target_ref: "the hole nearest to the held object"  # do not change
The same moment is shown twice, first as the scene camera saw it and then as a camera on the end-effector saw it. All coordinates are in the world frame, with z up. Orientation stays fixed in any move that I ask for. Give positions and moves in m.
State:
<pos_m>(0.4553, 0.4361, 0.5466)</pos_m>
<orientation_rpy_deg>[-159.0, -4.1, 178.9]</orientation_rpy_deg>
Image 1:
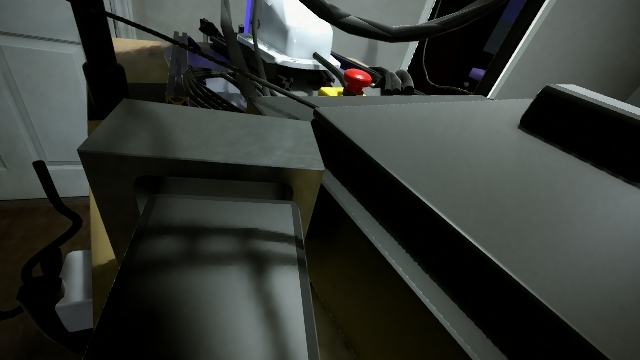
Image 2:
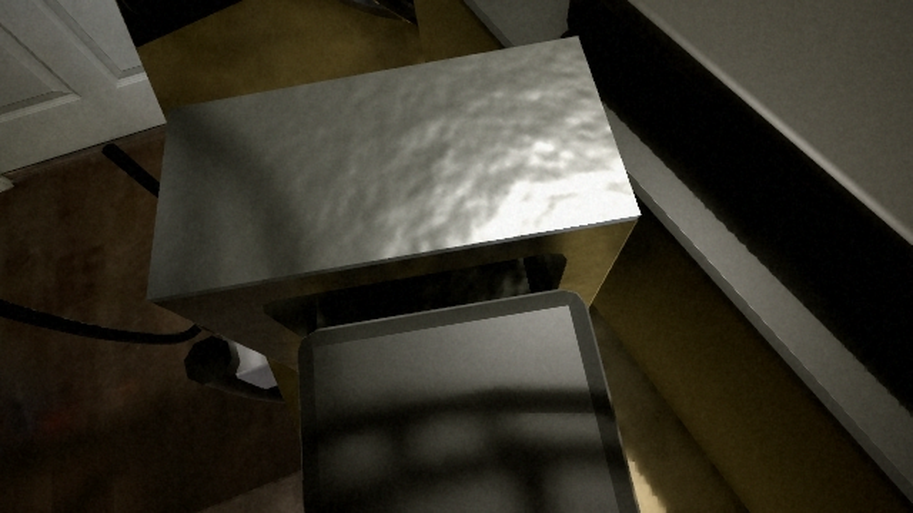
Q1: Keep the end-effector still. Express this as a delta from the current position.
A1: (0.0000, 0.0000, 0.0000)
